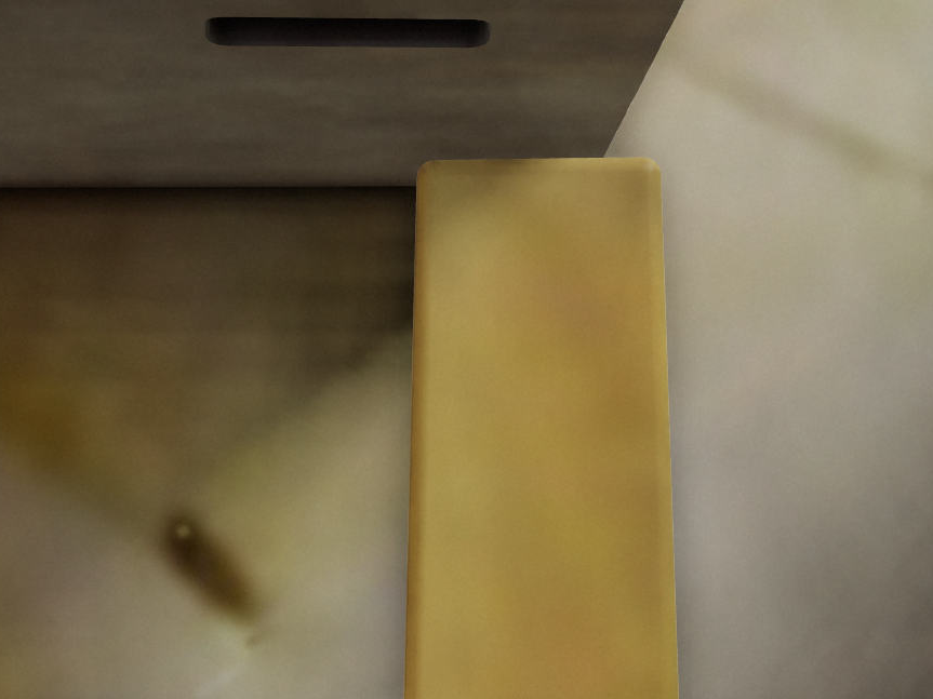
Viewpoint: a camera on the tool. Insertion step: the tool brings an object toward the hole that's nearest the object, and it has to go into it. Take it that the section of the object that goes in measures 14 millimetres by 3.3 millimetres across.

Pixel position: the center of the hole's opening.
(349, 32)
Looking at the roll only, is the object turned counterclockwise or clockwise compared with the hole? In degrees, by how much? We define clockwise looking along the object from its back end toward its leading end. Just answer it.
counterclockwise, 3°
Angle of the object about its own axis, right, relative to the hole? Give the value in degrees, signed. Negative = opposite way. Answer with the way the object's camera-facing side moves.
-3
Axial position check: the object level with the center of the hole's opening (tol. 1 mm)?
no
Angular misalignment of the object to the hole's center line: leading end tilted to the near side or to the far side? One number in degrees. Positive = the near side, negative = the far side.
3
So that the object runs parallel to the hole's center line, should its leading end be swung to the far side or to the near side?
far side
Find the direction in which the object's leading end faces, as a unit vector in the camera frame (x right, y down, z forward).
[-0.01, -0.98, 0.22]
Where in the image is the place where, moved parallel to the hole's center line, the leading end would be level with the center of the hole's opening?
(535, 68)
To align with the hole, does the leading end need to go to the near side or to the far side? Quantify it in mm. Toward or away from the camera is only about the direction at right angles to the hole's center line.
near side, 6.0 mm
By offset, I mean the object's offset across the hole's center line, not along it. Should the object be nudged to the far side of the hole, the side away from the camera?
No
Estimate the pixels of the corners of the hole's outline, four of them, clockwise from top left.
(200, 16), (494, 19), (487, 47), (207, 45)
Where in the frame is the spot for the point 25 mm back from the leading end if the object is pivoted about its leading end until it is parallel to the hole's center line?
(555, 626)
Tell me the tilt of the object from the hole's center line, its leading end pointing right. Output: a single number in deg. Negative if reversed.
2
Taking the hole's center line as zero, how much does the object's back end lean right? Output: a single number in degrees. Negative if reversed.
-2
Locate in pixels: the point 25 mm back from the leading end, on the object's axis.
(541, 626)
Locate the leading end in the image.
(538, 158)
